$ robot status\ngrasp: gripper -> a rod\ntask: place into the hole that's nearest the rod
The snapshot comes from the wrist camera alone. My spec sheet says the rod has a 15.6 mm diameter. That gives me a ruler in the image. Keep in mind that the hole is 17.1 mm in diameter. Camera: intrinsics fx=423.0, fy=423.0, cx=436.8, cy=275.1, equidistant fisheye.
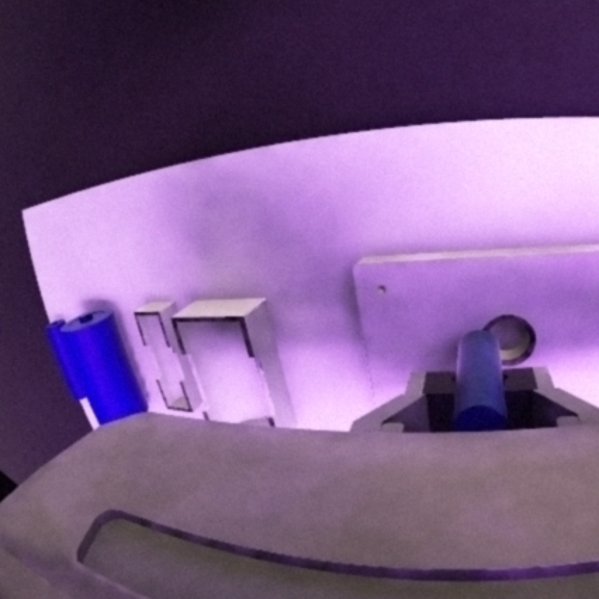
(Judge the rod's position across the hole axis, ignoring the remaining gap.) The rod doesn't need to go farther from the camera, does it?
No, it doesn't.
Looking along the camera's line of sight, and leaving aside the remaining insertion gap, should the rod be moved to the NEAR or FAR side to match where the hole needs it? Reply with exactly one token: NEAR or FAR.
NEAR
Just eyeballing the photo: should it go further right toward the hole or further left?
It should go further right.
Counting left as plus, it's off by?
11.0 mm
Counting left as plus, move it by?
-11.0 mm
